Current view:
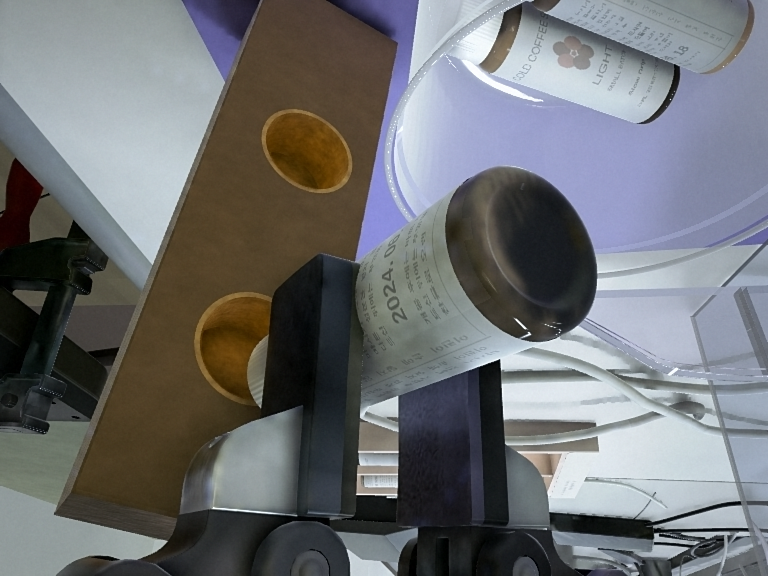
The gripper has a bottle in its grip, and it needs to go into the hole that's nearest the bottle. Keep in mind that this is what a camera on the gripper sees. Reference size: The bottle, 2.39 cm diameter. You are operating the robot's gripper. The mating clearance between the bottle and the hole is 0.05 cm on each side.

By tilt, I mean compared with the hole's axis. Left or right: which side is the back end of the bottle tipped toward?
Right

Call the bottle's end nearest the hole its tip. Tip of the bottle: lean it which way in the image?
Right

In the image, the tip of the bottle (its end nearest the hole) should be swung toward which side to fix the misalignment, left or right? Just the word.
right

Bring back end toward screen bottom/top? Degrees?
Toward screen top, 4°

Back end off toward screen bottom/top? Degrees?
Toward screen bottom, 4°

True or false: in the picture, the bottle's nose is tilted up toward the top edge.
True

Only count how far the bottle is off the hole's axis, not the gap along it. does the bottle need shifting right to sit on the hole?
no

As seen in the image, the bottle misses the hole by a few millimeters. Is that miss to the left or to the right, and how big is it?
To the right, 7.6 mm

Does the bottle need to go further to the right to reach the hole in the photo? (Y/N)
N

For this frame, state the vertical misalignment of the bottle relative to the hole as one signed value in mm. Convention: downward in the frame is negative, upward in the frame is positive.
-7.1 mm

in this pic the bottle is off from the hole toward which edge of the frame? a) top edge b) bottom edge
b
